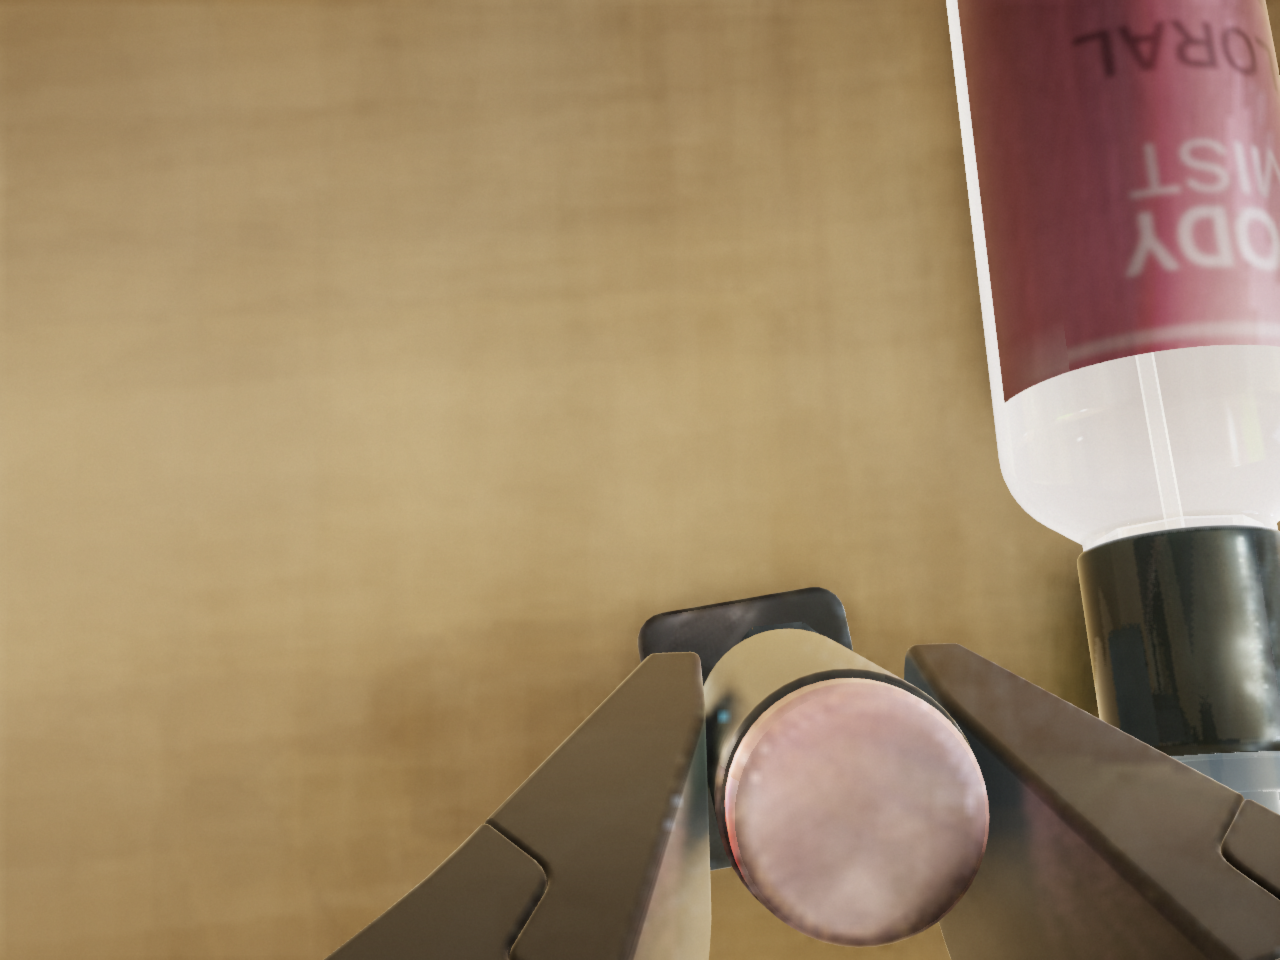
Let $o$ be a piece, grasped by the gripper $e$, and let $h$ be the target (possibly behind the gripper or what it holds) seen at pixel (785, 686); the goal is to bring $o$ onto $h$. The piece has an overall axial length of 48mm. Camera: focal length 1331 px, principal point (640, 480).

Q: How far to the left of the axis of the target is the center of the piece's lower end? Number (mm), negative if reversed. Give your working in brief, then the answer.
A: Lower end at (789, 721), target at (785, 686)
Gap along the axis ≈ 2.4 mm
Pushed straight on, it lands at (786, 723)
Its miss has a component of 0.8 px to the right
Scale that way ≈ 10.57 px/mm
Offset = 0.8 / 10.57 = 0.1 mm
Final answer: -0.1
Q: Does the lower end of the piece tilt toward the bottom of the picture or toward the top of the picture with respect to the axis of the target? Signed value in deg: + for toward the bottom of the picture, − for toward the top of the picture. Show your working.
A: Lower end at (789, 721)
30 mm back along its center line: (826, 771)
If it were straight, that would be at (823, 681)
The difference has a component of 89.1 px toward the bottom of the picture
At about 14.33 px/mm, that's 89.1 / 14.33 = 6.2 mm
Its back end leans asin(6.2 / 30) = 12° that way, so its lower end points toward the top of the picture
Final answer: -12
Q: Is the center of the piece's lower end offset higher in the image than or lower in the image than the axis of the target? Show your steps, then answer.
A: Lower end at (789, 721), target at (785, 686)
Gap along the axis ≈ 2.4 mm
Pushed straight on, it lands at (786, 723)
Its miss has a component of 36.8 px toward the bottom of the picture
Scale that way ≈ 10.64 px/mm
Offset = 36.8 / 10.64 = 3.5 mm
Final answer: Lower
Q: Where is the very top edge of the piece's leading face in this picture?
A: (787, 628)
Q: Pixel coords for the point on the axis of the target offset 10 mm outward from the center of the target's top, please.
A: (794, 673)
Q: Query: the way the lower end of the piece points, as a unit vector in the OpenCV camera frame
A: [0.02, 0.06, 1.00]
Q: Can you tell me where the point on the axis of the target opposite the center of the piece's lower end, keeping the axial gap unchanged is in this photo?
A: (787, 683)
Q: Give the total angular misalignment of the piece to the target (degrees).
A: 12°
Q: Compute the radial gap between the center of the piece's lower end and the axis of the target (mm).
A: 3.5 mm
